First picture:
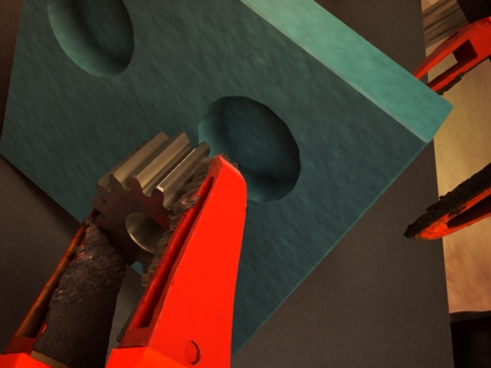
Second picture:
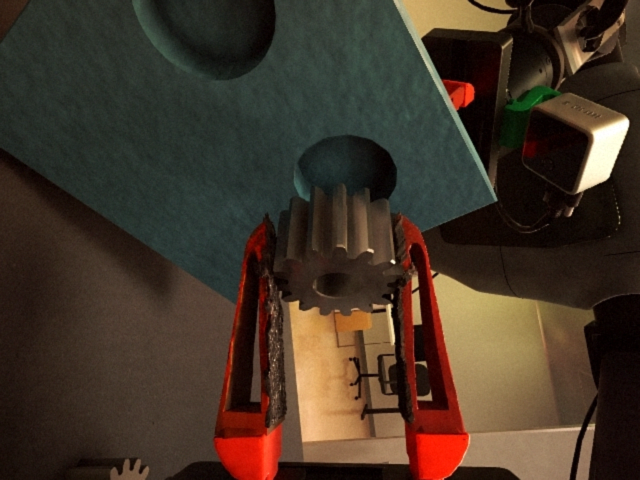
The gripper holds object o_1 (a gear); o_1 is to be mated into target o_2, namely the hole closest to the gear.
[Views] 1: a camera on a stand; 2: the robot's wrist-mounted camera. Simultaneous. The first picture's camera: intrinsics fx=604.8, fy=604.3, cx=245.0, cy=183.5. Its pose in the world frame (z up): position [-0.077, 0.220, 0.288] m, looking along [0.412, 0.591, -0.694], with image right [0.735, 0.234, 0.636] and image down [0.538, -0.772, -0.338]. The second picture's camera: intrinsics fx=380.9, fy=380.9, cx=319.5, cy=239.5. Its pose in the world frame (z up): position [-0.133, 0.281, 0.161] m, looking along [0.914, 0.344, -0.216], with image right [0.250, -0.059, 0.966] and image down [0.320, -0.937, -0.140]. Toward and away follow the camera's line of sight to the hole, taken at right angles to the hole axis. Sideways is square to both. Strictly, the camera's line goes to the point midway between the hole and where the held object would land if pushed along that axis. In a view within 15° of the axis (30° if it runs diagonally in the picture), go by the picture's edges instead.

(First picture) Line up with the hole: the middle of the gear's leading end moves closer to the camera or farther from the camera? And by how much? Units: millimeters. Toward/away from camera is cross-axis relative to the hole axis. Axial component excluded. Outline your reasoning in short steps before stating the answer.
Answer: The first picture: leading end at (191, 186), hole at (247, 151)
The second picture: leading end at (337, 225), hole at (344, 180)
Let g be the gap along the axis, d the offset away from the first picture's camera, and s the offset downward in the first picture
s ≈ -3.4 mm
In the first picture it looks 21.3 mm out along the axis: 0.68 g + 0.73 d + 0.01 s = 21.3
In the second picture it looks -2.5 mm across the axis (right is positive): -0.94 d + 0.34 s = -2.5
Solving: g = 29.8 mm, d = 1.4 mm
Answer: 1.4 mm closer
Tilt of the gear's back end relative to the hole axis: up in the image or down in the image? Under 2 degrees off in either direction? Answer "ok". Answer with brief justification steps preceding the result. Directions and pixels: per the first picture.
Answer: Leading end at (191, 186)
20 mm back along its center line: (157, 223)
If it were straight, that would be at (154, 218)
The difference has a component of 5.5 px down in the image
At about 3.28 px/mm, that's 5.5 / 3.28 = 1.7 mm
Its back end leans asin(1.7 / 20) = 5° that way, so its leading end points up in the image
Answer: Down
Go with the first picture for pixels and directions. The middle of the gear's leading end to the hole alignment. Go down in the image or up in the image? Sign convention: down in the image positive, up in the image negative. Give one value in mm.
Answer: 3.4
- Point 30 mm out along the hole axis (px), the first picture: (200, 192)
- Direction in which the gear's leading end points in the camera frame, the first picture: [0.46, -0.56, 0.69]
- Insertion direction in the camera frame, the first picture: [0.51, -0.49, 0.71]
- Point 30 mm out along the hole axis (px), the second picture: (344, 231)
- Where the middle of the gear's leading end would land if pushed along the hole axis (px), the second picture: (338, 175)
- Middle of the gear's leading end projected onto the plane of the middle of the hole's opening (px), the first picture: (238, 145)
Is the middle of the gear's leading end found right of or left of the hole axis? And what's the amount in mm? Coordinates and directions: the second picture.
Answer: 2.6 mm left
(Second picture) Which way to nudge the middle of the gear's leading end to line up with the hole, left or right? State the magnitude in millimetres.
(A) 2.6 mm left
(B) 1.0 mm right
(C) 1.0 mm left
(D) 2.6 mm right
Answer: D
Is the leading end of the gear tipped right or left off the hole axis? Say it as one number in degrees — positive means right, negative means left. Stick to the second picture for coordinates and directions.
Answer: -1
